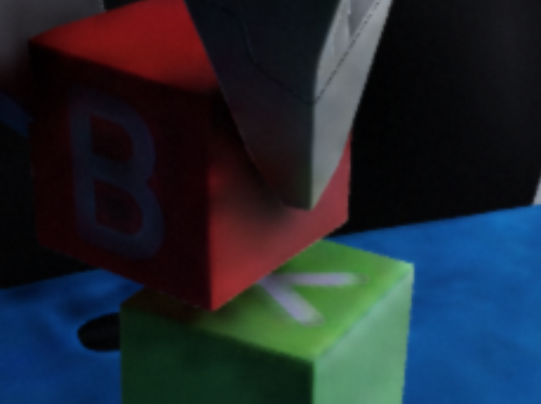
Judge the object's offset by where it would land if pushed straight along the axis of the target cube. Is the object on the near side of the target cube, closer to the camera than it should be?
No
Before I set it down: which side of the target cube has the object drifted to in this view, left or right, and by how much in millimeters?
Left, 10 millimeters
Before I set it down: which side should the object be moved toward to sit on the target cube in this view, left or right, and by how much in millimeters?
Right, 10 millimeters
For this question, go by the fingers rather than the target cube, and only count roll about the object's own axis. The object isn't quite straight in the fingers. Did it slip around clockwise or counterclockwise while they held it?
It slipped around clockwise, 12 degrees.
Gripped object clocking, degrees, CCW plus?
-12°
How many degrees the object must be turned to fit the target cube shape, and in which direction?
7° counterclockwise
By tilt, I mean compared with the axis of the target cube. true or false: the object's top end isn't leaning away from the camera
true
